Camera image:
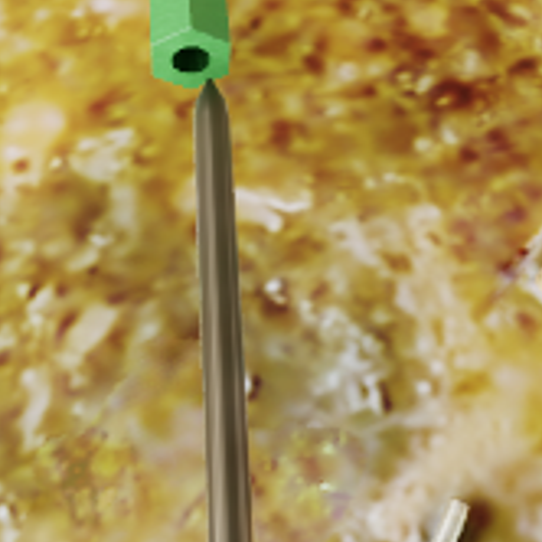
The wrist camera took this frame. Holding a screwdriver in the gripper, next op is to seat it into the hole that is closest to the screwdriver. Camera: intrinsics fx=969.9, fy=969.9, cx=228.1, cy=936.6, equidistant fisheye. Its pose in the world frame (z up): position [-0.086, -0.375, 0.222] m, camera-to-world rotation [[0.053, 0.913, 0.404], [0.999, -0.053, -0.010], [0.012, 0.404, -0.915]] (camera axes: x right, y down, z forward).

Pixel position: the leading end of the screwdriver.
(209, 80)
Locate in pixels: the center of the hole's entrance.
(190, 60)
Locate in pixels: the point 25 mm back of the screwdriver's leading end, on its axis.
(214, 176)
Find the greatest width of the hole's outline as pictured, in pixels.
40
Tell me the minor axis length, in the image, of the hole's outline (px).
27
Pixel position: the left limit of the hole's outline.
(170, 61)
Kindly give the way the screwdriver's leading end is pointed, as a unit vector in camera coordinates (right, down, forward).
[-0.04, -1.00, -0.01]
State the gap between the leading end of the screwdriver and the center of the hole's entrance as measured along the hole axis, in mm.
1
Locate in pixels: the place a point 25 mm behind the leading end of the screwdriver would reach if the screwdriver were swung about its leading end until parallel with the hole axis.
(216, 177)
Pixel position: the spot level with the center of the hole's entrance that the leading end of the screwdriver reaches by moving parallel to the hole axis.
(209, 75)
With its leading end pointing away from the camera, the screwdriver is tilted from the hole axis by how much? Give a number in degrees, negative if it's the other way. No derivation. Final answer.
1
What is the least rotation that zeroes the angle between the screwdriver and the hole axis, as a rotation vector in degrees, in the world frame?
[0, 1, 1]
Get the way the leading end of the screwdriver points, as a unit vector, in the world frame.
[-0.92, 0.02, -0.40]
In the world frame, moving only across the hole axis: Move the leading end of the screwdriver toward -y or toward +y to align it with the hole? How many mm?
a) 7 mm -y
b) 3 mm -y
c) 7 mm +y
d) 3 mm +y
b
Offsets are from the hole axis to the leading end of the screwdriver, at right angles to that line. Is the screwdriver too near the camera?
No
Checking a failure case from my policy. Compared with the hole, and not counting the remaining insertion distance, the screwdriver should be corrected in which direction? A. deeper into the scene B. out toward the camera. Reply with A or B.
B
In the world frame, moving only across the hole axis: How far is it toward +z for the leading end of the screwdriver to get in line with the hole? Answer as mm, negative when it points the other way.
4
